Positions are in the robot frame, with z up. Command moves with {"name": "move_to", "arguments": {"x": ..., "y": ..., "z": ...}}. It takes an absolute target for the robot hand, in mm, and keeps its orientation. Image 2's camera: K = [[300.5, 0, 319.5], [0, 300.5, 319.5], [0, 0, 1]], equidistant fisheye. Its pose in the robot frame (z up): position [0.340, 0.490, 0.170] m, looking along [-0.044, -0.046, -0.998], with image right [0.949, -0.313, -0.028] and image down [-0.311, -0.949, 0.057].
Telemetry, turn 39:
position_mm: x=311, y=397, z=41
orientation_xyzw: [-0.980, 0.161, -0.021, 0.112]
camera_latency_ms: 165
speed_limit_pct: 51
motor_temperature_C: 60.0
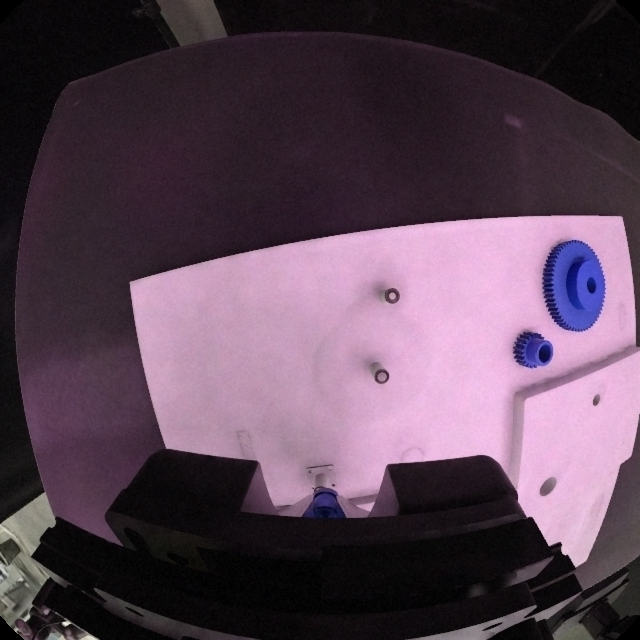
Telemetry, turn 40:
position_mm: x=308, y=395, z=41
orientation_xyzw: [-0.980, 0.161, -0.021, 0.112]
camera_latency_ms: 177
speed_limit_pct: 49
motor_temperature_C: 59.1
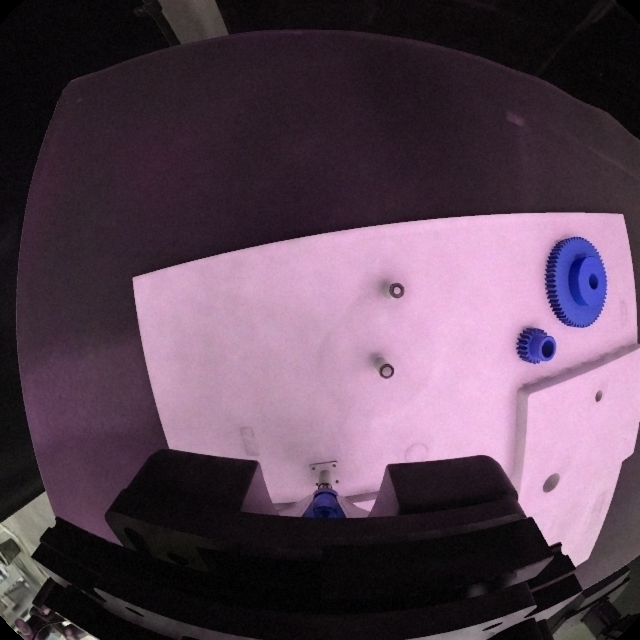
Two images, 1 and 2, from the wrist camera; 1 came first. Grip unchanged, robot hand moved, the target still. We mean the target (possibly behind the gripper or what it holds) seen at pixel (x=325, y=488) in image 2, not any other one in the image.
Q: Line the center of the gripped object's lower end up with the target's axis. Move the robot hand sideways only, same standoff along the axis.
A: {"name": "move_to", "arguments": {"x": 307, "y": 393, "z": 41}}

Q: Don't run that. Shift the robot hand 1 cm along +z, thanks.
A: {"name": "move_to", "arguments": {"x": 308, "y": 395, "z": 51}}
